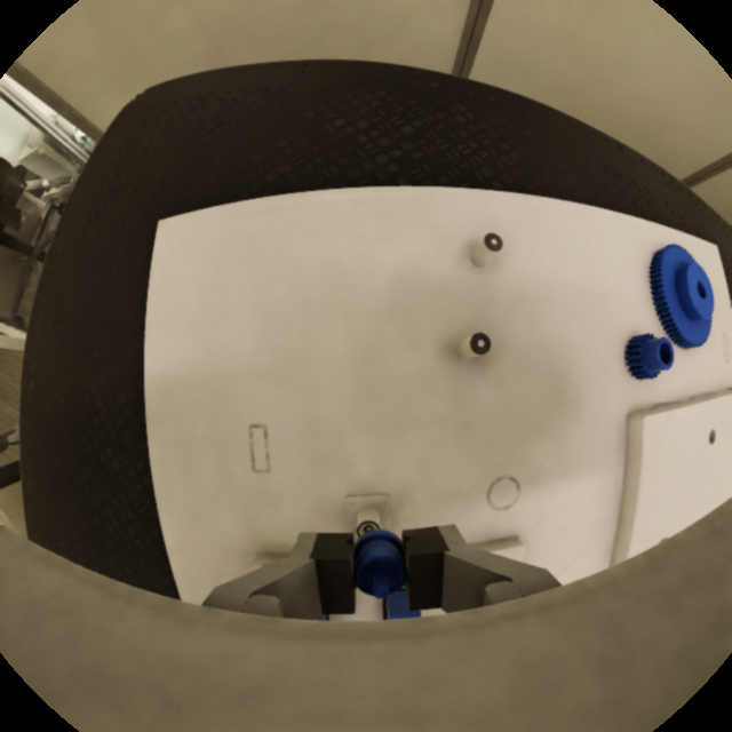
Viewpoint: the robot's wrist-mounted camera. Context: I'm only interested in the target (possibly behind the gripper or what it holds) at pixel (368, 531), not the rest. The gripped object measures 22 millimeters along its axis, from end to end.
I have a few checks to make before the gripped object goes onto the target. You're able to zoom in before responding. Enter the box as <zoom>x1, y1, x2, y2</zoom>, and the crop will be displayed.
<zoom>290, 480, 460, 650</zoom>
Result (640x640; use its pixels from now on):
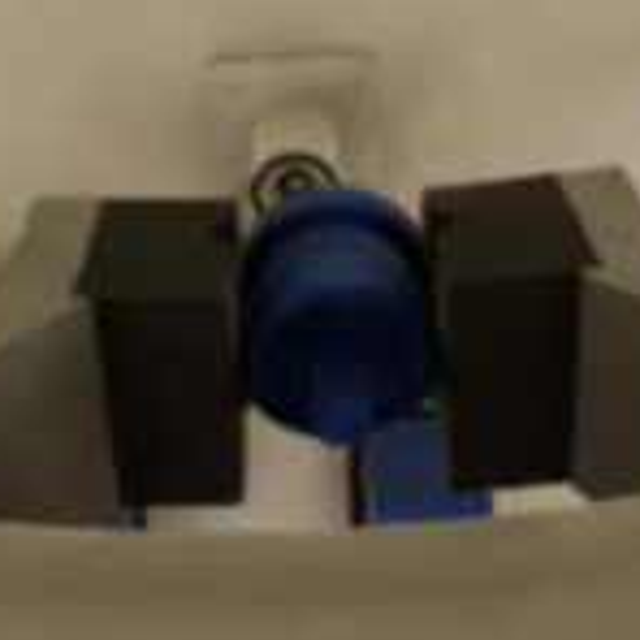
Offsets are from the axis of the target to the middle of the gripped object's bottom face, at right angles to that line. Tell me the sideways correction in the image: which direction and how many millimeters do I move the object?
Left, 3.0 mm
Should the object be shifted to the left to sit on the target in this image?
Yes
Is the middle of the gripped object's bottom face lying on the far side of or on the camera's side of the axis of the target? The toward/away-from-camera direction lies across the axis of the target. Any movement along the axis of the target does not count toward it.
camera's side
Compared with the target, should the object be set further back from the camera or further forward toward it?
Further back
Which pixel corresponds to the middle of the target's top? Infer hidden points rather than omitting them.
(295, 194)
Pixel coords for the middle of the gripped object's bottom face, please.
(333, 264)
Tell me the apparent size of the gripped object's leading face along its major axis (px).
190 px
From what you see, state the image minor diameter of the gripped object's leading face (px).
156 px
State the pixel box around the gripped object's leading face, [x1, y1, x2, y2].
[238, 183, 428, 340]
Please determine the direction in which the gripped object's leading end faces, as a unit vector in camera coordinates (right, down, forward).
[0.01, 0.06, 1.00]
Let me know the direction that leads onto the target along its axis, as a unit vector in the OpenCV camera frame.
[0.01, 0.07, 1.00]
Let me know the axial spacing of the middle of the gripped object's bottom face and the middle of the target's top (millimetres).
20.2 mm
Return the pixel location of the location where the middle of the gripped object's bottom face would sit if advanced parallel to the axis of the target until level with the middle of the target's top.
(326, 162)
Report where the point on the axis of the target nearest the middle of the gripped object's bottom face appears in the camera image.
(295, 300)
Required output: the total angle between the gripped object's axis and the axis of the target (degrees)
0 deg
